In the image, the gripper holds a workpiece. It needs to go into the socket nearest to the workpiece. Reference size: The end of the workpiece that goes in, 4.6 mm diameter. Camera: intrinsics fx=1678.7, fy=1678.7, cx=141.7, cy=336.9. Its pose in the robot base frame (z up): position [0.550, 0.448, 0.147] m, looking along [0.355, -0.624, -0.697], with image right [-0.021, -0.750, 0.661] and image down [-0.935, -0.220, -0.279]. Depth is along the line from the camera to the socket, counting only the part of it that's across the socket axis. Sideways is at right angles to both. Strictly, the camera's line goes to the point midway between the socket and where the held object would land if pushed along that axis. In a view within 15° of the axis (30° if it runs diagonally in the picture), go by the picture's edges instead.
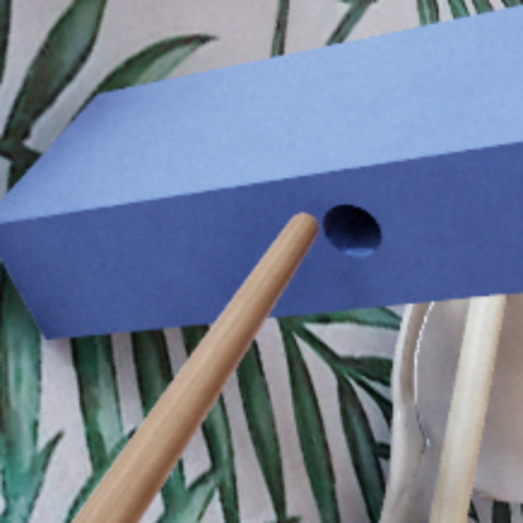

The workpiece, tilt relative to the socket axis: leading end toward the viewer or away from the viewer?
away

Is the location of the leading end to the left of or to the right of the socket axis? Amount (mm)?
4.9 mm left

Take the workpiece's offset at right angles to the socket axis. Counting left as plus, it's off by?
4.9 mm

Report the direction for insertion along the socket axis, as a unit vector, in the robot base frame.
[0.79, -0.61, 0.00]
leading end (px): [307, 223]
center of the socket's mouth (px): [352, 230]
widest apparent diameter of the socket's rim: 63 px
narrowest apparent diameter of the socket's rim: 47 px
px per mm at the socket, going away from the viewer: 6.4
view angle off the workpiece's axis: 38°
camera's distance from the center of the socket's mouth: 20.0 cm
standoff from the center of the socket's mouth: 3.9 mm
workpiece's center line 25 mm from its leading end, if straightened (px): [218, 354]
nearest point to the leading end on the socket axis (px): [340, 249]
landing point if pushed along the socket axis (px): [319, 204]
